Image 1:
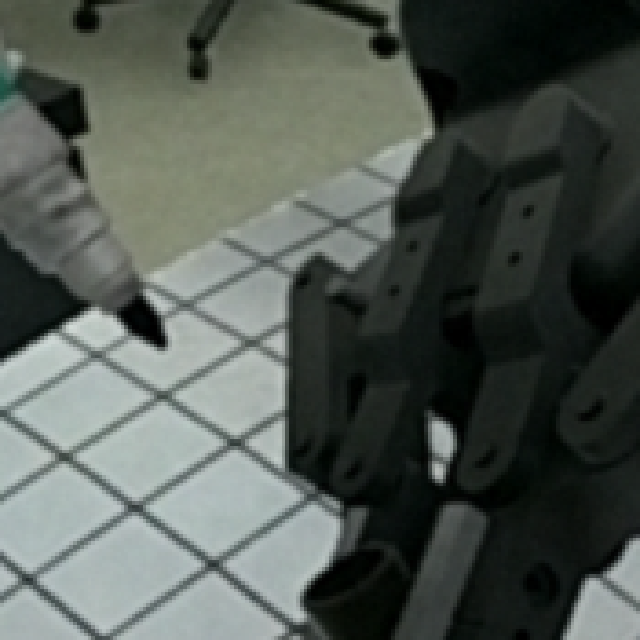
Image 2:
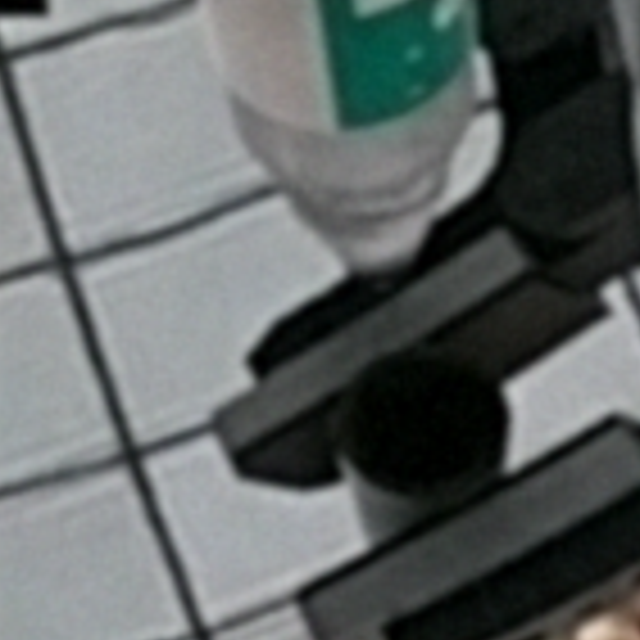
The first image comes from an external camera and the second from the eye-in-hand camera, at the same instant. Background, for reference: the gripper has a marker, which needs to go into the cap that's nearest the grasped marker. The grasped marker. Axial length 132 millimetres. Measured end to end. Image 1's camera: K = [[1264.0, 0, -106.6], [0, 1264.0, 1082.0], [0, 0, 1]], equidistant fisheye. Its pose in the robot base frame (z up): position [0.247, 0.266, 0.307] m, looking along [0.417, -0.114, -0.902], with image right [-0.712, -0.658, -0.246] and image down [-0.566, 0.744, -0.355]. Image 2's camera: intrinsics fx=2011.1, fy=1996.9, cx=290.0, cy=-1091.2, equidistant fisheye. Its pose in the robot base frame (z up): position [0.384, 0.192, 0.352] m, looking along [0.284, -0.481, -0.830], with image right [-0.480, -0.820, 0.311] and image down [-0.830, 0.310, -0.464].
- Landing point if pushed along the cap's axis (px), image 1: [338, 587]
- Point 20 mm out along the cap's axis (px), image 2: [416, 342]
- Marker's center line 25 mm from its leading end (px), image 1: [37, 201]
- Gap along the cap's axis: 39.9 mm
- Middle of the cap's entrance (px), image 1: [345, 574]
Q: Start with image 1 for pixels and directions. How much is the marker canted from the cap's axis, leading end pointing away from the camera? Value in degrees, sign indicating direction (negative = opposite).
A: -2
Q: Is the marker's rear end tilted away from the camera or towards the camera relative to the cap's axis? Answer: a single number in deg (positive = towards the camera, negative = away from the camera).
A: -2
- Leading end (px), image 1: [165, 349]
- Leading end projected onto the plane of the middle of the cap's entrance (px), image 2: [399, 445]
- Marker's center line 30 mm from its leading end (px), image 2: [350, 81]
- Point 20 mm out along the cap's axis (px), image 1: [264, 458]
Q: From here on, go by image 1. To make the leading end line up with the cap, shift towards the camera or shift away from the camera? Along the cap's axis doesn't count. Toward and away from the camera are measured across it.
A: Away
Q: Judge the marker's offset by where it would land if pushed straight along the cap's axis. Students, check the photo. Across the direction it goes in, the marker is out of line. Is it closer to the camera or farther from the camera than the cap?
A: Closer
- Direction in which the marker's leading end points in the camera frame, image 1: [0.66, 0.65, 0.38]
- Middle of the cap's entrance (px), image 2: [422, 418]
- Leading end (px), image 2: [381, 279]
